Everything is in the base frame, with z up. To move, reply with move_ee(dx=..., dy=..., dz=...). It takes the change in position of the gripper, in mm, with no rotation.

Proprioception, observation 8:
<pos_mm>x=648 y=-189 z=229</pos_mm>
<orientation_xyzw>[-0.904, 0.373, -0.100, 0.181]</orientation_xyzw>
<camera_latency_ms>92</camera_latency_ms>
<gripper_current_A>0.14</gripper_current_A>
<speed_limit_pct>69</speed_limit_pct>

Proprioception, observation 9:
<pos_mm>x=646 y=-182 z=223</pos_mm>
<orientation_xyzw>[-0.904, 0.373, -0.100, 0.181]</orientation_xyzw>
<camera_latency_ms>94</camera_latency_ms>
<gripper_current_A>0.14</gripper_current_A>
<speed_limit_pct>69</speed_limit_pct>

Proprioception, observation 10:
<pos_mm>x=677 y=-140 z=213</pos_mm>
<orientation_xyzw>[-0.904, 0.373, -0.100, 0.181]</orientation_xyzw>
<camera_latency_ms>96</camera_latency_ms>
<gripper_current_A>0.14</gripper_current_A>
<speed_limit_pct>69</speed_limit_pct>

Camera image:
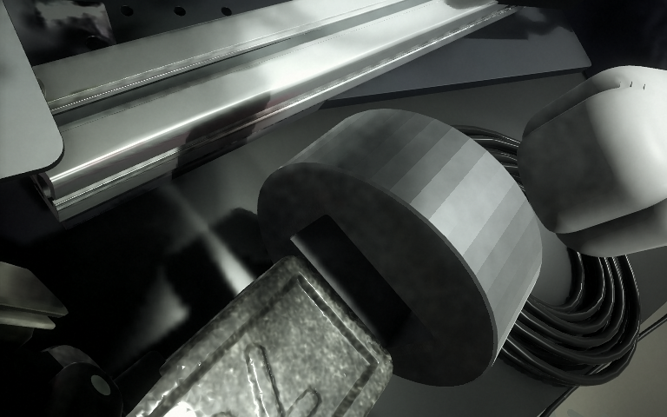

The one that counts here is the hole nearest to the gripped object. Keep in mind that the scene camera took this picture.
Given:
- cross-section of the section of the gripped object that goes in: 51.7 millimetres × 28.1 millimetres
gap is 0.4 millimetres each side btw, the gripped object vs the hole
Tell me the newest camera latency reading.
96 ms

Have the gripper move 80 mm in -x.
move_ee(dx=-80, dy=0, dz=0)

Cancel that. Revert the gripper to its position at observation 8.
move_ee(dx=-29, dy=-49, dz=16)
